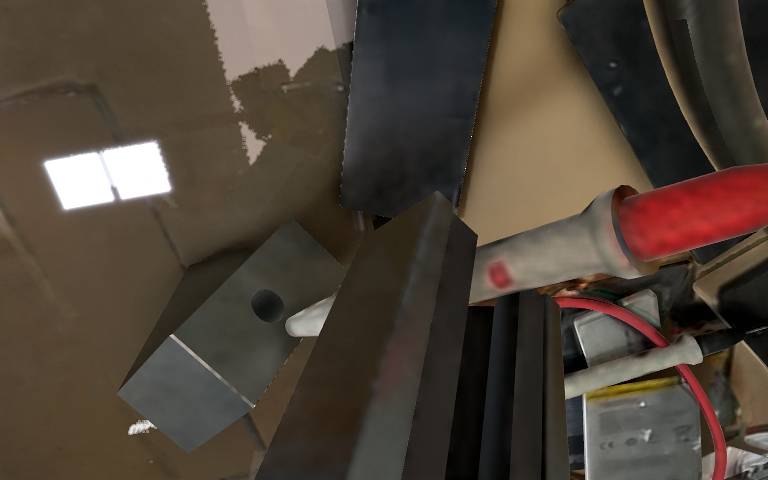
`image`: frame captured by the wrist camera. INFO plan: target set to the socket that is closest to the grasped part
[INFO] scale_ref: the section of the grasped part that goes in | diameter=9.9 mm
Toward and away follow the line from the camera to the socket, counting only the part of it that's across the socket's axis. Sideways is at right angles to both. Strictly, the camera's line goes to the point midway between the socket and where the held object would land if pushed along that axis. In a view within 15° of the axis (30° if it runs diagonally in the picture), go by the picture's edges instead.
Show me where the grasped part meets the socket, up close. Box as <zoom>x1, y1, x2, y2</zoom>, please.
<zoom>200, 230, 360, 390</zoom>
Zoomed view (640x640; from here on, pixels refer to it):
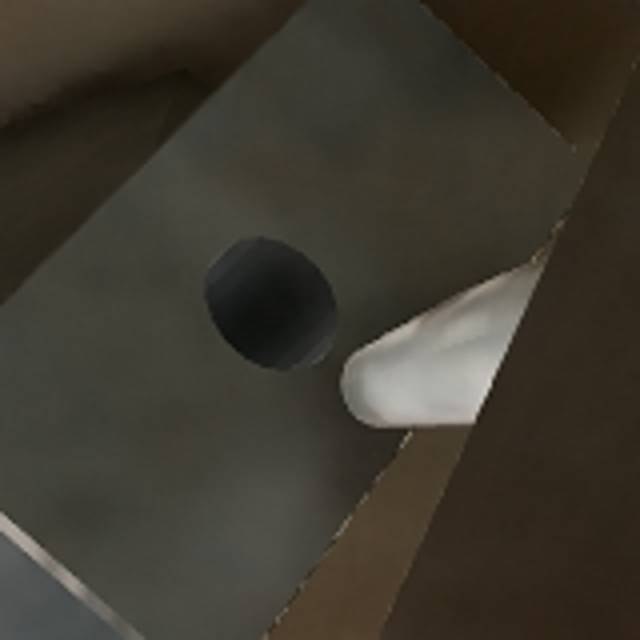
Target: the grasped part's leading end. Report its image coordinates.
(377, 385)
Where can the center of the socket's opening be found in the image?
(272, 303)
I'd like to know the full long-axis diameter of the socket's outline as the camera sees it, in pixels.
149
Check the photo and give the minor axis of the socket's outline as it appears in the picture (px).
117
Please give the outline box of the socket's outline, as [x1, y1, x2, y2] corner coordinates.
[205, 237, 337, 370]
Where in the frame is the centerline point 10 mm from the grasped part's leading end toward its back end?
(446, 366)
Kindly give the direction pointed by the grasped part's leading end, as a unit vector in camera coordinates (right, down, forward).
[-0.61, 0.26, 0.75]
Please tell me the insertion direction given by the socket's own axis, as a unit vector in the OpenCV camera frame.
[-0.61, 0.52, 0.60]
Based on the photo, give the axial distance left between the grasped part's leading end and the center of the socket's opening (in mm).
2
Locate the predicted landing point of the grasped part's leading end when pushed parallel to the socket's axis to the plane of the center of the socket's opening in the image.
(362, 398)
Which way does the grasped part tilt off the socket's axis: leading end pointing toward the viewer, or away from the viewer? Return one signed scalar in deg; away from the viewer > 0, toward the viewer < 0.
13.6
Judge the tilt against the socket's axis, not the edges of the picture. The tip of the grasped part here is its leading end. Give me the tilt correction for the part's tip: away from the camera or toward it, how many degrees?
Toward the camera, 13.6°
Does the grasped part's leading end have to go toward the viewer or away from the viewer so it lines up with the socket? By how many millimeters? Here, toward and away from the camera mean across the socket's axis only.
0 mm
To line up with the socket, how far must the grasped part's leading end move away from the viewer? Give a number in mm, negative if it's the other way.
0
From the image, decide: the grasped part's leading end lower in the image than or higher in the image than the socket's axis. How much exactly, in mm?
10 mm lower
